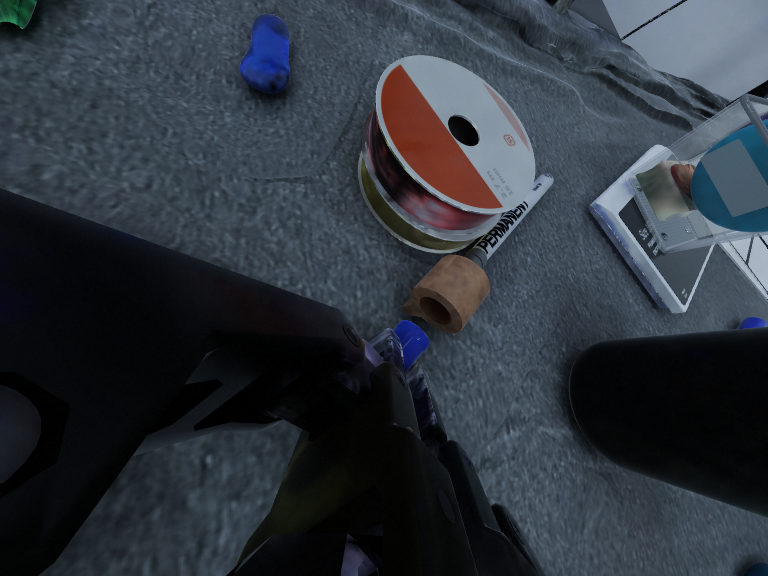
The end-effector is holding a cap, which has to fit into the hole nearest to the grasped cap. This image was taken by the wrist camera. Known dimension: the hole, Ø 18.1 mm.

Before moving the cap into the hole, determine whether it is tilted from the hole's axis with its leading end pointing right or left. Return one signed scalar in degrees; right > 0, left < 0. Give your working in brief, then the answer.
Leading end at (415, 332)
10 mm back along its center line: (401, 348)
If it were straight, that would be at (401, 348)
The difference has a component of 0.4 px left
At about 2.28 px/mm, that's 0.4 / 2.28 = 0.2 mm
Its rear end leans asin(0.2 / 10) = 1° that way, so its leading end points right
Final answer: 1
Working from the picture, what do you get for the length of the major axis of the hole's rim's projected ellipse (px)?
38 px
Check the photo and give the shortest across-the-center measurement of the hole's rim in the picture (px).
18 px
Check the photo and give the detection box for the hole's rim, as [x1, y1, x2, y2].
[419, 296, 451, 324]
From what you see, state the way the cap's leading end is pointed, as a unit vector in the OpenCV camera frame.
[0.66, -0.62, 0.42]
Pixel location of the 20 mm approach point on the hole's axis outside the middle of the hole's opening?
(409, 340)
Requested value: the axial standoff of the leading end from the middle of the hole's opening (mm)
14.5 mm
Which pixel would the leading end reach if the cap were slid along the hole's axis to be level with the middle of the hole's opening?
(432, 311)
